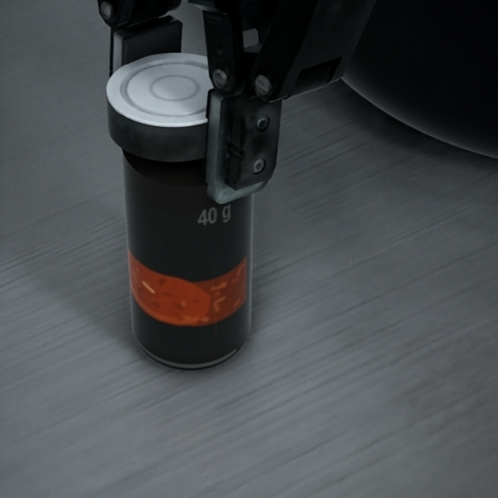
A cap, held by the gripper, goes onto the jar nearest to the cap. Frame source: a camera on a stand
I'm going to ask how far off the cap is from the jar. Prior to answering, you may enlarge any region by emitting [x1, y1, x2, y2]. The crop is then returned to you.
[50, 10, 340, 300]
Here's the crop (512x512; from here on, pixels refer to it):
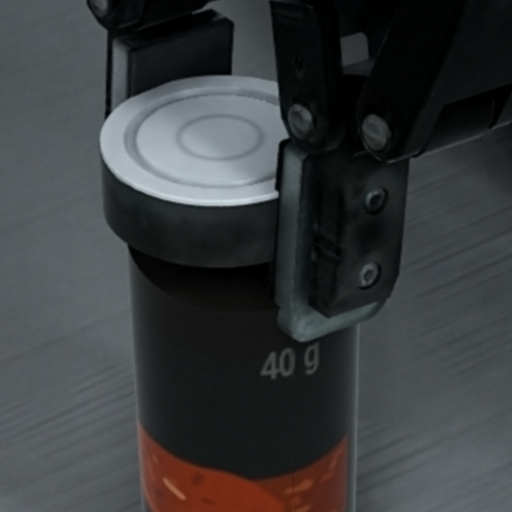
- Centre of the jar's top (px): (243, 226)
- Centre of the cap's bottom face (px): (221, 201)
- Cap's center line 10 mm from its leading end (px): (220, 151)
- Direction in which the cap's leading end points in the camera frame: [-0.01, 0.80, 0.60]
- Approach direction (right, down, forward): [-0.01, 0.68, 0.73]
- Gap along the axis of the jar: 3.8 mm
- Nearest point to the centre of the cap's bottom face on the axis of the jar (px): (243, 210)
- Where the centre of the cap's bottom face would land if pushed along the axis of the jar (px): (221, 217)
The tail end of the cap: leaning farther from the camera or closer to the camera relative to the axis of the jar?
Farther
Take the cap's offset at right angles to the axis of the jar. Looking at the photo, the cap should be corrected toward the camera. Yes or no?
Yes
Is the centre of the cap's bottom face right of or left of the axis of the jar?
Left
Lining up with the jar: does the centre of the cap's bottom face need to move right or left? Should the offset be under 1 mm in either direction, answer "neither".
Right
